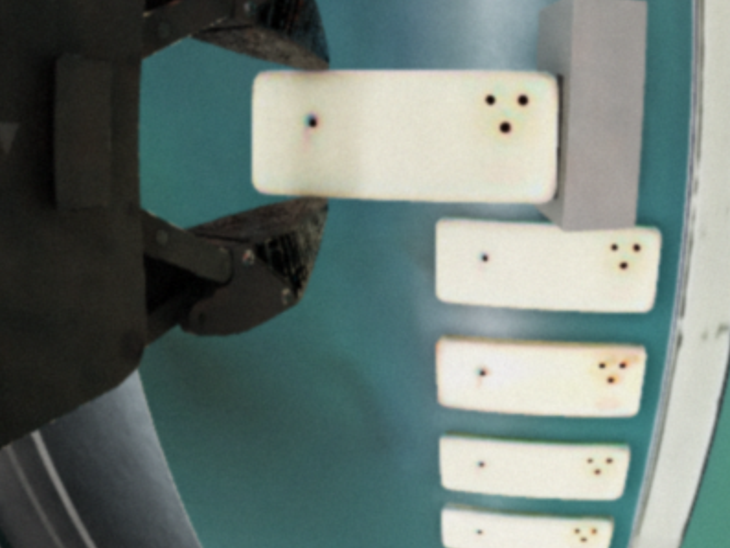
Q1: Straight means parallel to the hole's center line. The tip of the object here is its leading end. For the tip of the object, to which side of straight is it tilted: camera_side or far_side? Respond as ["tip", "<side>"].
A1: ["tip", "camera_side"]
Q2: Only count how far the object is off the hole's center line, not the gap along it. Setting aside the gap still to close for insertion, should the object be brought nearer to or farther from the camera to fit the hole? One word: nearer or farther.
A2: farther
